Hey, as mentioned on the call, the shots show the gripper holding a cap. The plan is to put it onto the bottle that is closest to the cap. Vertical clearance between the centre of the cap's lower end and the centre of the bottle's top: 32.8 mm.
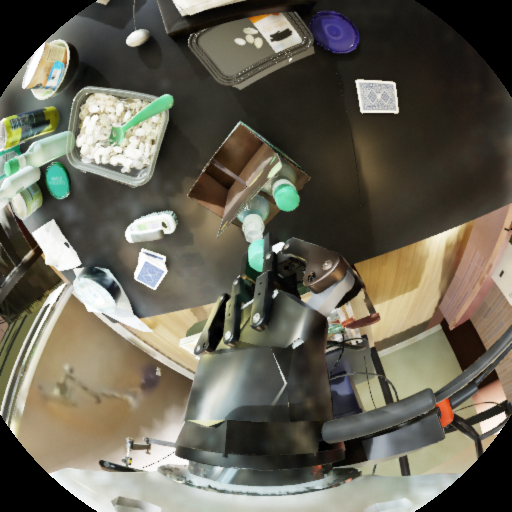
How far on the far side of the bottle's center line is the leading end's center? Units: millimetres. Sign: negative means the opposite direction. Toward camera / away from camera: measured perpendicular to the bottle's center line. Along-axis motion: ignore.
-5.9

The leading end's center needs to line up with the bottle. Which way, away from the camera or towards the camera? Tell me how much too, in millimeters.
Away, 5.9 mm
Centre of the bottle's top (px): (253,236)
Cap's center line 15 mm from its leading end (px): (262,259)
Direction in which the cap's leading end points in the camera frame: [-0.05, -0.62, 0.78]
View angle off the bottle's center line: 33°
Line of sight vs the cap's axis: 37°
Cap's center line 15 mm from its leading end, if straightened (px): (262,259)
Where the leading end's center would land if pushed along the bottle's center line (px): (259,231)
